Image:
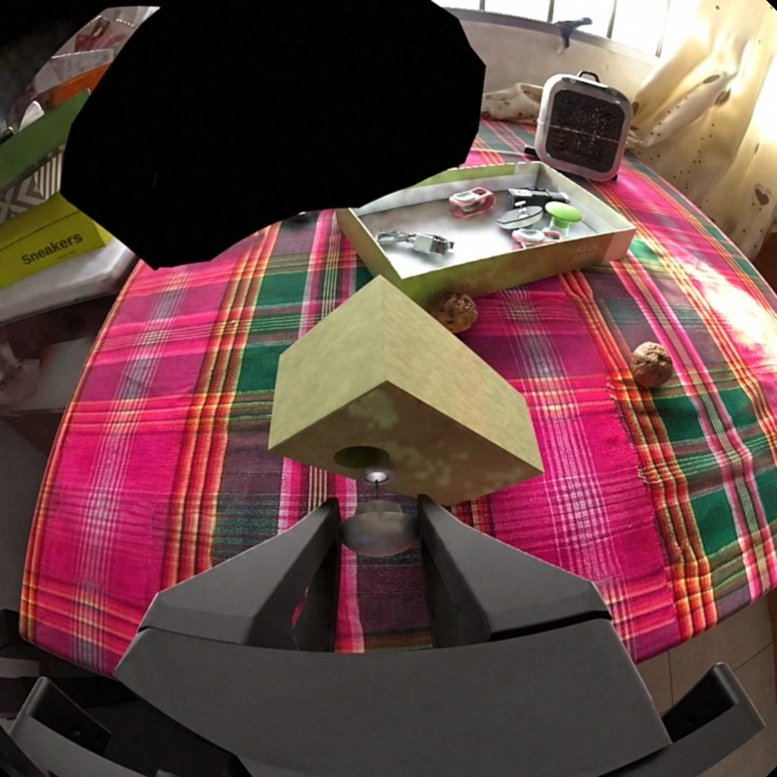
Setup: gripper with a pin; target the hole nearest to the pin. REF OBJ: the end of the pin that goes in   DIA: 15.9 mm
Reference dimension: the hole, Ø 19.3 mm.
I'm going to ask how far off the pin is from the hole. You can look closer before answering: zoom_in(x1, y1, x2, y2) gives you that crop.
zoom_in(300, 430, 470, 600)
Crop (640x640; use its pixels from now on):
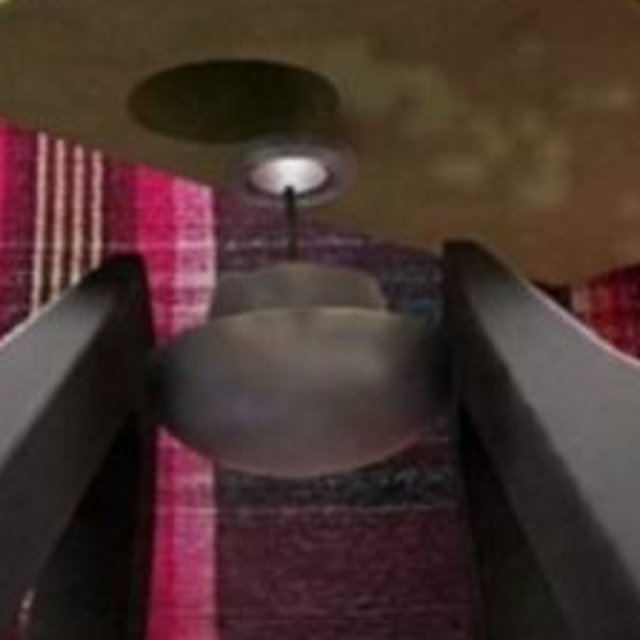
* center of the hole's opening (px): (233, 105)
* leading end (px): (287, 154)
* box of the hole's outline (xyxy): [126, 59, 339, 145]
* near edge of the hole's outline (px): (229, 59)
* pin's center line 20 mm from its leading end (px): (299, 357)
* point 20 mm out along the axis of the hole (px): (240, 319)
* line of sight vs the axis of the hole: 66°
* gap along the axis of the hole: 0.26 cm
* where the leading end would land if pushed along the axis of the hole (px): (286, 129)
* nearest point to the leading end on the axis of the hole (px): (234, 131)
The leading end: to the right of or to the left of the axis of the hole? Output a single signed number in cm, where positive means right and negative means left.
0.48
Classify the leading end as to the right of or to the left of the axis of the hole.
right
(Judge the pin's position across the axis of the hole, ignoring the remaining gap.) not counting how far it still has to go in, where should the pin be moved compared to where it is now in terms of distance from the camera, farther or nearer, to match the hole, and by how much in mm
nearer, 6.2 mm
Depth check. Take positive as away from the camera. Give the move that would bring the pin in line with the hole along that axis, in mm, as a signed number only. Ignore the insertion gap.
-6.2
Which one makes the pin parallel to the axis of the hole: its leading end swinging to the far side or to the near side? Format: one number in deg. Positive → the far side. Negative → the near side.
-5
